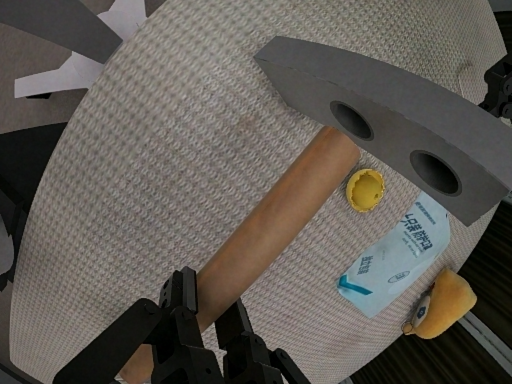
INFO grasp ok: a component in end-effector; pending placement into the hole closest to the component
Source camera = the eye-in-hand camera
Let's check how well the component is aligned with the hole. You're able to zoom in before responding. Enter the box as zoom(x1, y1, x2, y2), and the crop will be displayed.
zoom(200, 90, 430, 320)
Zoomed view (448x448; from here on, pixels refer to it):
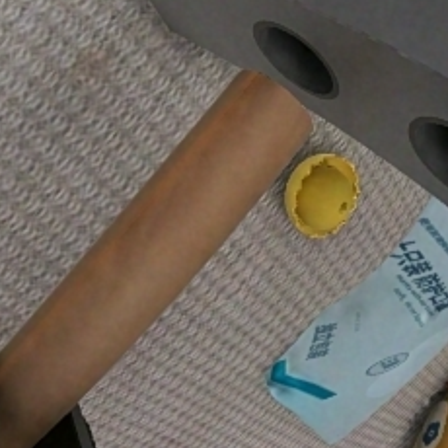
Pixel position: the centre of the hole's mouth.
(295, 61)
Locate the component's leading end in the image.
(275, 102)
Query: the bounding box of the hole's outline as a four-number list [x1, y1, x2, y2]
[258, 26, 333, 94]
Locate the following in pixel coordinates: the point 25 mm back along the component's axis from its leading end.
(223, 166)
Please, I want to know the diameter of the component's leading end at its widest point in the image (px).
95
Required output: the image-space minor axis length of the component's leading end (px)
31
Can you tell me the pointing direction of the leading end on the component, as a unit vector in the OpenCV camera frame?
[0.64, -0.76, -0.06]
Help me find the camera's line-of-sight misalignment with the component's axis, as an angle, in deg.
71
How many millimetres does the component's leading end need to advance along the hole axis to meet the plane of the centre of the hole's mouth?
14.9 mm
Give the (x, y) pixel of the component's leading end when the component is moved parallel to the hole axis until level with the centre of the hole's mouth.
(305, 67)
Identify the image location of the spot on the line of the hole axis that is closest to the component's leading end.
(265, 95)
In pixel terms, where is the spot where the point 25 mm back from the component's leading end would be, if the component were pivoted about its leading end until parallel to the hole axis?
(220, 165)
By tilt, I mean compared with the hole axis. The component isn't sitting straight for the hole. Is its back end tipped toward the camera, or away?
Toward
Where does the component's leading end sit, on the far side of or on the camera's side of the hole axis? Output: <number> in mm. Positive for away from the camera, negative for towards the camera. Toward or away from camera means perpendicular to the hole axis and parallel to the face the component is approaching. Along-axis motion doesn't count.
-1.8
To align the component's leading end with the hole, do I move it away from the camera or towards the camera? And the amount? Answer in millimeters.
1.8 mm away
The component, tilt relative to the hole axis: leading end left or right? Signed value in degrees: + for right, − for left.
-2
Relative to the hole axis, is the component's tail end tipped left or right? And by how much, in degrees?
2 degrees right
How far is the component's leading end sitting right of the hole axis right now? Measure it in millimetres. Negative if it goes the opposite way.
3.5
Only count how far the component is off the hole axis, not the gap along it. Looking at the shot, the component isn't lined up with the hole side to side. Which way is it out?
Right
